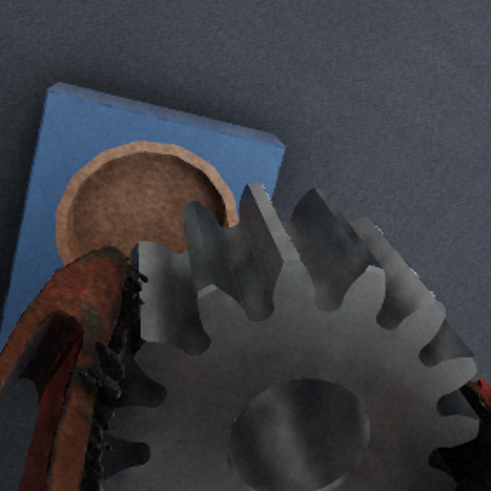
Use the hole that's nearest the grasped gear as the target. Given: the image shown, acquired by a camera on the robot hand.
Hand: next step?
Tilt the grasped gear's tail end 6 degrees up in the image, pivoting on its leading end. Shift the grasped gear 17.4 mm left and 14.4 mm down in the image. Then push it straight in.
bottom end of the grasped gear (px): x=261, y=326
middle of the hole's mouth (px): x=149, y=230
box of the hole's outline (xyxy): [66, 151, 228, 305]
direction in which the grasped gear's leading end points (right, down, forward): [-0.20, -0.33, 0.92]
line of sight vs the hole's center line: 16 degrees
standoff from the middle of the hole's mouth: 100.8 mm
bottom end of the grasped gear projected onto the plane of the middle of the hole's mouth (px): x=212, y=175
